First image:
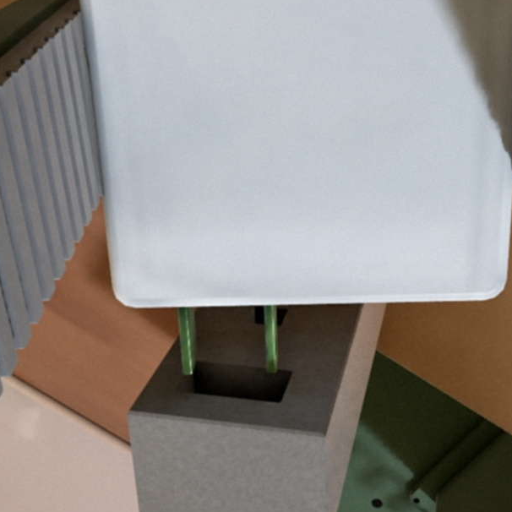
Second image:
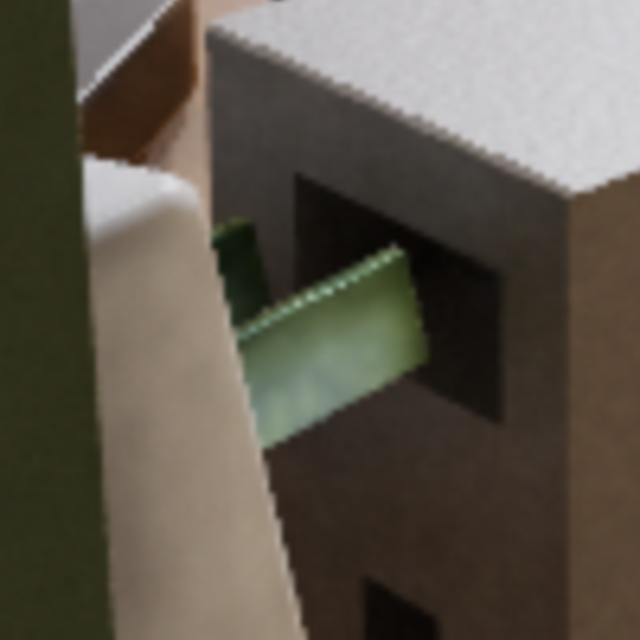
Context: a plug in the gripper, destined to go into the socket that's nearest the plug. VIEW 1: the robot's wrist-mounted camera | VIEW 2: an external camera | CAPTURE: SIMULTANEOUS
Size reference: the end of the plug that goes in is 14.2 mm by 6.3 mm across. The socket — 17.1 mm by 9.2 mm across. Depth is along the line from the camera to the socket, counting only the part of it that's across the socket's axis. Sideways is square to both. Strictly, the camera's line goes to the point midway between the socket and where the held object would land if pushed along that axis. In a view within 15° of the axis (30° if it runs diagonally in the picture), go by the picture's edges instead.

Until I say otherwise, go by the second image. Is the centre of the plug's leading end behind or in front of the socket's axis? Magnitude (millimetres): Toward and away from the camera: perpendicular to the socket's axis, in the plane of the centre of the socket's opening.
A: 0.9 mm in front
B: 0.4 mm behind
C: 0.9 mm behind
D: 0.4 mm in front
A
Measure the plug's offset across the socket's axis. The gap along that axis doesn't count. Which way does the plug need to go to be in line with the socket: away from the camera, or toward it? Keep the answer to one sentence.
It needs to go away from the camera.
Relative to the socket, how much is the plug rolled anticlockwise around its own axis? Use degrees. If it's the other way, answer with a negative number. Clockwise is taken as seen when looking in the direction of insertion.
11.5
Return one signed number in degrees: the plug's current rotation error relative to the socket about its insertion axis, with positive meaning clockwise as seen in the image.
-11.5
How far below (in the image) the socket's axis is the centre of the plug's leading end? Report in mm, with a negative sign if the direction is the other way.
-1.8
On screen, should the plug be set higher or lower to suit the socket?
lower
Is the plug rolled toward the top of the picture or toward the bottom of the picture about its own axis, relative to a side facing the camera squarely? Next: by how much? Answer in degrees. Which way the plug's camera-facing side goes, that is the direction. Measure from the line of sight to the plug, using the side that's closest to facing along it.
down, 25.0°
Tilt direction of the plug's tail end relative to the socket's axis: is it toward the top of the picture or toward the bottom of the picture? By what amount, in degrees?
down, 5.2°
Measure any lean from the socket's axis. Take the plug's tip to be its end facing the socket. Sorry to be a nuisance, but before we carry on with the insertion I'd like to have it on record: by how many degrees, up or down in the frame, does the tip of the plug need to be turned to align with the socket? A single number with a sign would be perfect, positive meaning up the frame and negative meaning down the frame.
-5.2°
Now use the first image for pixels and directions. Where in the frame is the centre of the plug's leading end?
(231,364)
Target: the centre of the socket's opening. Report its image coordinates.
(234,380)
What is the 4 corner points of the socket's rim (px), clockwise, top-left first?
(192,360), (293,370), (280,403), (174,391)
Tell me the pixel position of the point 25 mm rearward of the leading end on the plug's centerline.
(221,209)
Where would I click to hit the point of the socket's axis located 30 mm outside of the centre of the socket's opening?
(225,204)
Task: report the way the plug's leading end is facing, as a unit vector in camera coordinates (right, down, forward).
[0.02, 0.93, 0.36]
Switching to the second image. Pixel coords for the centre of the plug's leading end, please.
(333,285)
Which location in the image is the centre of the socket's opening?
(395,296)
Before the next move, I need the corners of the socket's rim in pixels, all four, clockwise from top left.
(293,171), (501,273), (502,428), (296,318)
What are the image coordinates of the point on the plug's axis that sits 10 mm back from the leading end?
(195,357)
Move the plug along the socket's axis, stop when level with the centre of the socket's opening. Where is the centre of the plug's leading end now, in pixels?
(392,262)
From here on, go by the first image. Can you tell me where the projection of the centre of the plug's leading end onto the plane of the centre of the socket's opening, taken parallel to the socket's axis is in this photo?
(232,387)
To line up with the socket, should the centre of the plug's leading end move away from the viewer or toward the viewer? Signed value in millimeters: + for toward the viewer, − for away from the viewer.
-2.0
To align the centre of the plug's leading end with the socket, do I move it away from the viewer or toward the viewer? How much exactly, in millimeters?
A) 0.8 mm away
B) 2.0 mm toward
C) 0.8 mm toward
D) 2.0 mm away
D
